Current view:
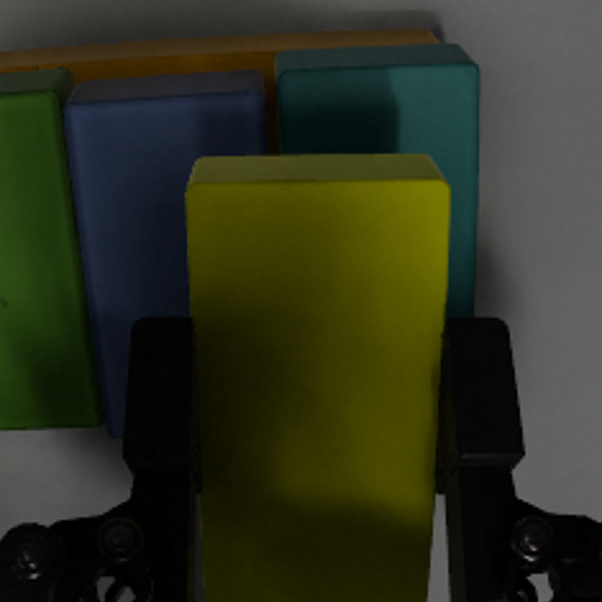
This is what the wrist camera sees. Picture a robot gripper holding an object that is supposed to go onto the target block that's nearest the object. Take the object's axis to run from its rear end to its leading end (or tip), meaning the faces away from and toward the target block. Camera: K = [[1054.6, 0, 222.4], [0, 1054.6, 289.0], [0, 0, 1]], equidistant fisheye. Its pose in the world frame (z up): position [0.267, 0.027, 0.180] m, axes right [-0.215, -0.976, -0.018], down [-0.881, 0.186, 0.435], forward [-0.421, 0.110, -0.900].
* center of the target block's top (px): [179, 279]
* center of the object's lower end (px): [314, 371]
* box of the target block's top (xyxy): [58, 88, 284, 441]
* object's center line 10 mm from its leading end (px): [317, 403]
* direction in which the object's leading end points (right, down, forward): [0.04, -0.34, 0.94]
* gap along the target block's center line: 28.0 mm
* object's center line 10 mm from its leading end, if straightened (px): [318, 410]
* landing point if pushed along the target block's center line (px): [304, 282]
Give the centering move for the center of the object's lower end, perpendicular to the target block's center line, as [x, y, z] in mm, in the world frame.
[4.7, 19.3, 0.0]
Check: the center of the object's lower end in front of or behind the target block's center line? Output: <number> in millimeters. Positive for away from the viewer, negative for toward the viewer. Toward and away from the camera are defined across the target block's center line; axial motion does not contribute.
0.5
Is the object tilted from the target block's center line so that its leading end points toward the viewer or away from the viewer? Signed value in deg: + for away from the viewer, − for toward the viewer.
5.9
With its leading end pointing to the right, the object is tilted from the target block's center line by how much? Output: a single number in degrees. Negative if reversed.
1.3
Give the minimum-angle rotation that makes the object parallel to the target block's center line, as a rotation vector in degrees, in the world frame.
[0, -6, 0]
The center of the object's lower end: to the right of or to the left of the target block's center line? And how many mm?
right, 19.9 mm
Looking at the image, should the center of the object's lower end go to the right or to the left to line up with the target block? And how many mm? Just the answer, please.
left, 19.9 mm
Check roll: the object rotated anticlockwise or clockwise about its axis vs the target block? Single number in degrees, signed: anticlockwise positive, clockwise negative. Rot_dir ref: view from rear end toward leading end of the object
-2.0
